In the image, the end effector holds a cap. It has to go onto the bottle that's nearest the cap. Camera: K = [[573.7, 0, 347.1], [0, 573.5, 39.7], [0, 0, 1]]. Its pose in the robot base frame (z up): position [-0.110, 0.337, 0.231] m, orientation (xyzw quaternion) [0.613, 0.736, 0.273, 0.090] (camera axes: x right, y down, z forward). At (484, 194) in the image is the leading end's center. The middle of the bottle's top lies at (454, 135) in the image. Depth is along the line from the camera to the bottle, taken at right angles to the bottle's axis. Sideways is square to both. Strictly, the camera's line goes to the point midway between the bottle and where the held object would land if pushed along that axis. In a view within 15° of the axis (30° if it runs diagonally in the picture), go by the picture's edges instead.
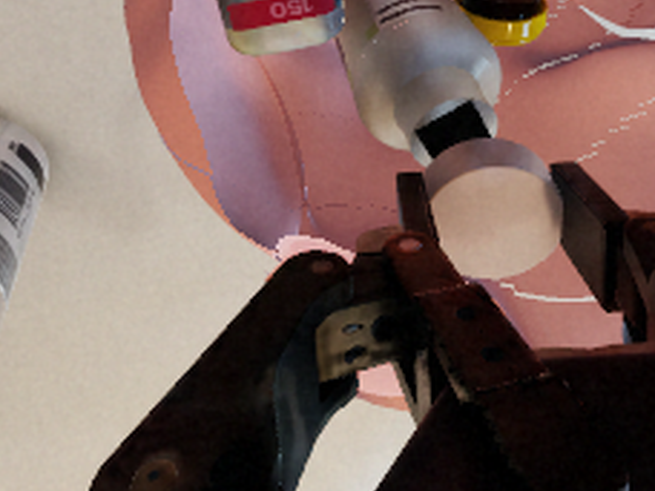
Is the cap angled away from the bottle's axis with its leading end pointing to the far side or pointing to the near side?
Far side
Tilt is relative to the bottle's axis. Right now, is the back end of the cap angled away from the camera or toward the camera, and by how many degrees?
Toward the camera, 13 degrees
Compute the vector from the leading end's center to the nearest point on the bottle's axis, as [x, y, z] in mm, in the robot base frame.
[0.0, 1.0, 0.0]
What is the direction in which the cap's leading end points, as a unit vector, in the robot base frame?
[0.09, 0.25, -0.96]
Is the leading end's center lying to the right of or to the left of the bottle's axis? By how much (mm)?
Left, 0.8 mm
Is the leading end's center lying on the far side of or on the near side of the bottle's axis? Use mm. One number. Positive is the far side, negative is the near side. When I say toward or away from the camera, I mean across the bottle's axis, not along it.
-0.6
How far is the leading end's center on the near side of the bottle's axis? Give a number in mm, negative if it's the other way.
+0.6
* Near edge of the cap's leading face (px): (458, 143)
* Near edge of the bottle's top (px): (438, 105)
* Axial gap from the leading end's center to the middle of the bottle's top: 26.4 mm
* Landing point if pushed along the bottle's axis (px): (451, 135)
